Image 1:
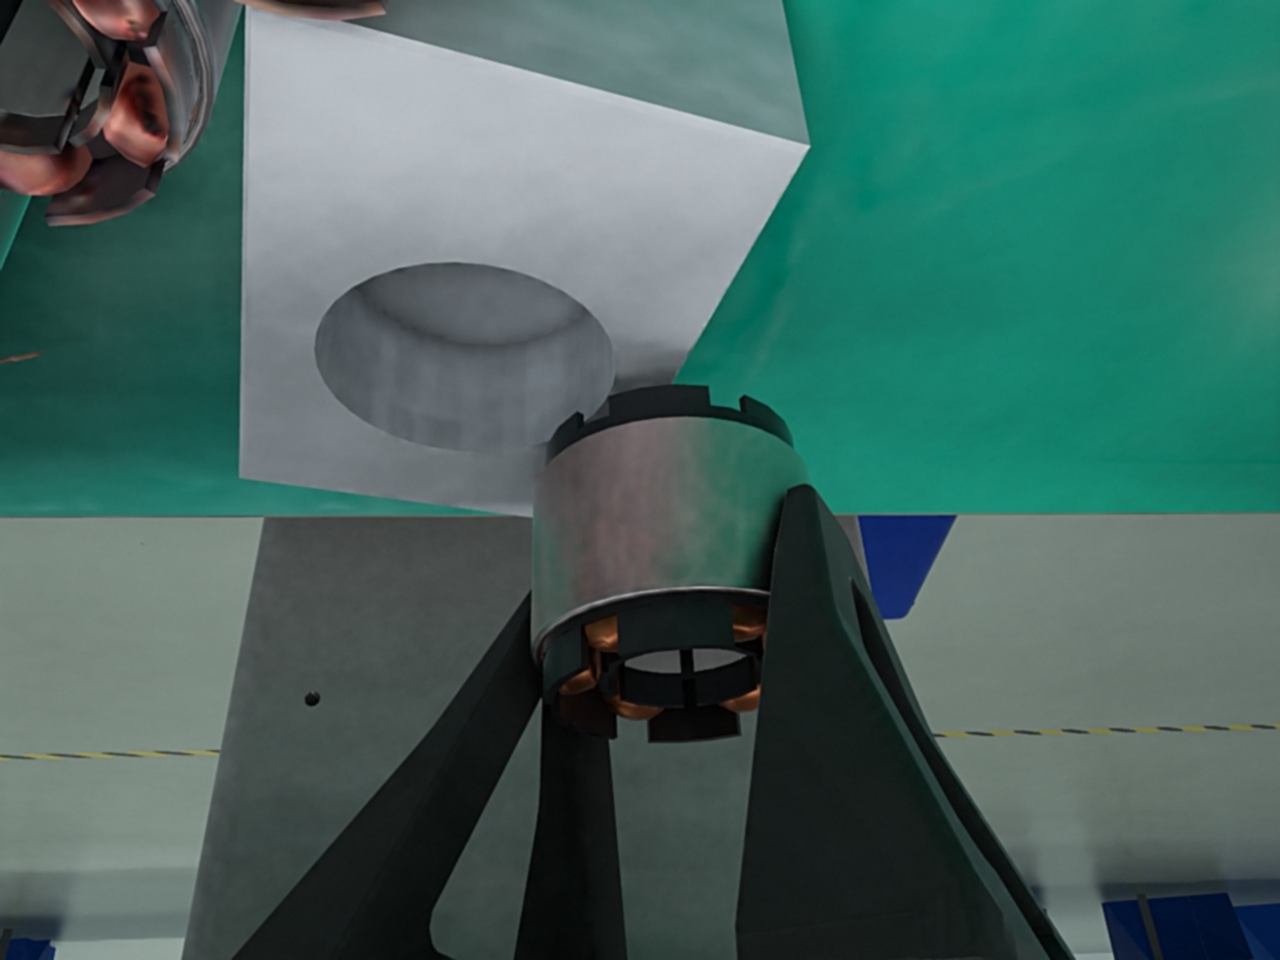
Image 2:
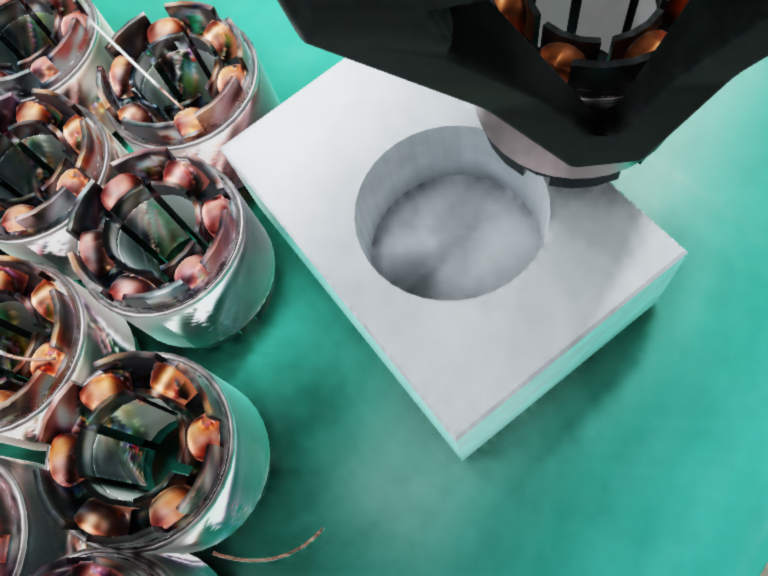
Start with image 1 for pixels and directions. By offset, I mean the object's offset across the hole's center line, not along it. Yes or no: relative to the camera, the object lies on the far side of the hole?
Yes
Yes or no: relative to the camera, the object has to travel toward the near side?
Yes
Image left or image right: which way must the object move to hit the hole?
Image left
